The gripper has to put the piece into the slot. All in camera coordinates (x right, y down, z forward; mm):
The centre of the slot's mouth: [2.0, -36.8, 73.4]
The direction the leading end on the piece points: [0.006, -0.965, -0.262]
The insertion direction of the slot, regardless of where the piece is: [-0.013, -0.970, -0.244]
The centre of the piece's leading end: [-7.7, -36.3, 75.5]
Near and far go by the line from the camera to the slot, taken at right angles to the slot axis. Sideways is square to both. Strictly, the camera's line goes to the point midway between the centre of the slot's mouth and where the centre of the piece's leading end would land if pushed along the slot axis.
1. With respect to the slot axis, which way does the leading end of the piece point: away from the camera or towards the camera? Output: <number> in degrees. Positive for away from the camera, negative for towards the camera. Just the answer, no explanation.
-1
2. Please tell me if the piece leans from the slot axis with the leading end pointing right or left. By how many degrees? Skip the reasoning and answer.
1 degree right
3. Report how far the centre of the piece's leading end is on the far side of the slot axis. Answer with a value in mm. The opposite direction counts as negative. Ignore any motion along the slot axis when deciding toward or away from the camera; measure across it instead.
2.2
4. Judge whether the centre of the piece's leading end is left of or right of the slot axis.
left
